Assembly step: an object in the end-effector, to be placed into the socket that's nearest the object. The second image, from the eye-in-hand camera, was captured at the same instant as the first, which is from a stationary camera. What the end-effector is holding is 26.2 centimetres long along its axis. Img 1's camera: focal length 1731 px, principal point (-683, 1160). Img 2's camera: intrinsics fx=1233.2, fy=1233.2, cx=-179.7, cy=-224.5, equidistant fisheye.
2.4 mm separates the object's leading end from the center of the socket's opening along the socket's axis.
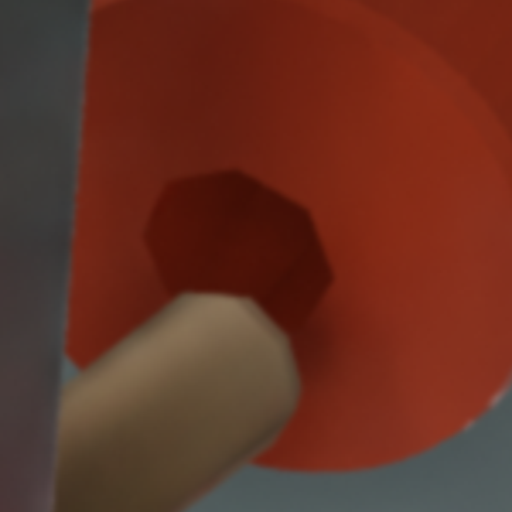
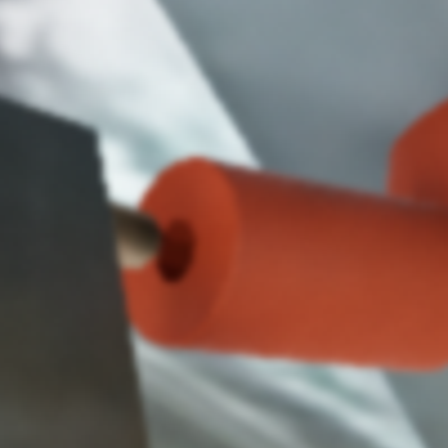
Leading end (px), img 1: (254, 349)
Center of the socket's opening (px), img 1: (234, 255)
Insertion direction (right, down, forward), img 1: [0.64, -0.77, 0.03]
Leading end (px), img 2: (144, 243)
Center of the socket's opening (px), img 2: (175, 250)
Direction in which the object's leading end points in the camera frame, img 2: [0.79, 0.46, 0.40]
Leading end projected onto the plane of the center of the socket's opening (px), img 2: (162, 246)
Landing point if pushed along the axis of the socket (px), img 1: (294, 301)

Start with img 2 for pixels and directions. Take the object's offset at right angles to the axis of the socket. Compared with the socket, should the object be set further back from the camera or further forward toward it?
Further forward

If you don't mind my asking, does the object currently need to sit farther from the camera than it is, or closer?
closer

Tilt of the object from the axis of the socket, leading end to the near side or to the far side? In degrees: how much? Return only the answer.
Far side, 14°

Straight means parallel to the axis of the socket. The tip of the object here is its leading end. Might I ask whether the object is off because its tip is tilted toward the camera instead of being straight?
No

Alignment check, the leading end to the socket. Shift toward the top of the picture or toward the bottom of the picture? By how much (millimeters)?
0 mm

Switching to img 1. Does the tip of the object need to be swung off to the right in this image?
No.

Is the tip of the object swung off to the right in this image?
Yes.
